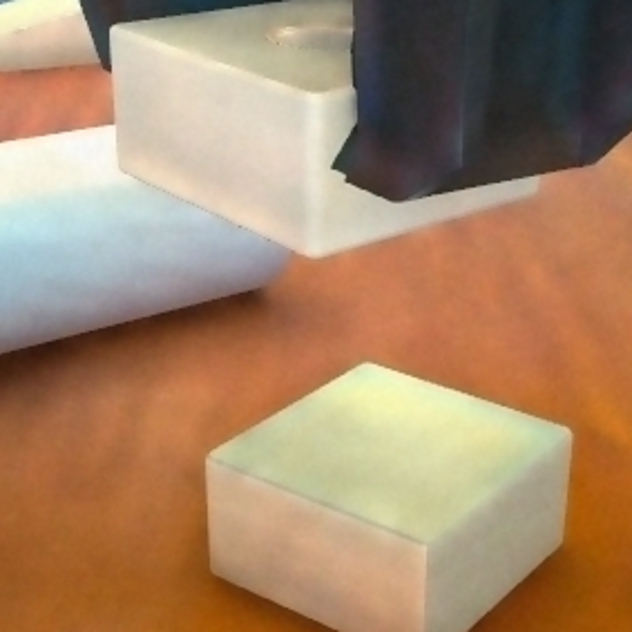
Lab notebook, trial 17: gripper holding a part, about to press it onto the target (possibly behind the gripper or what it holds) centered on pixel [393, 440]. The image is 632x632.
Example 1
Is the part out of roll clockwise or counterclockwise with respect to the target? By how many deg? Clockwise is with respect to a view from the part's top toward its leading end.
clockwise, 12.5°

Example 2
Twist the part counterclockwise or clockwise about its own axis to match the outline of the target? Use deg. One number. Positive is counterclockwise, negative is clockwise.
+12.5

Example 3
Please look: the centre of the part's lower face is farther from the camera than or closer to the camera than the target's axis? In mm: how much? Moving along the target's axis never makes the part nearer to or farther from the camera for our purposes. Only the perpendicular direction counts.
farther, 0.6 mm
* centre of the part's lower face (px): (327, 183)
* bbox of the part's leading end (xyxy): [113, 123, 542, 263]
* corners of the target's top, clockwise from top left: (197, 453), (365, 357), (579, 427), (430, 546)
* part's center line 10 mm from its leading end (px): (328, 83)
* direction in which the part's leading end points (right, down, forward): [-0.04, 0.89, 0.46]
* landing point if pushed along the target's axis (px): (326, 436)
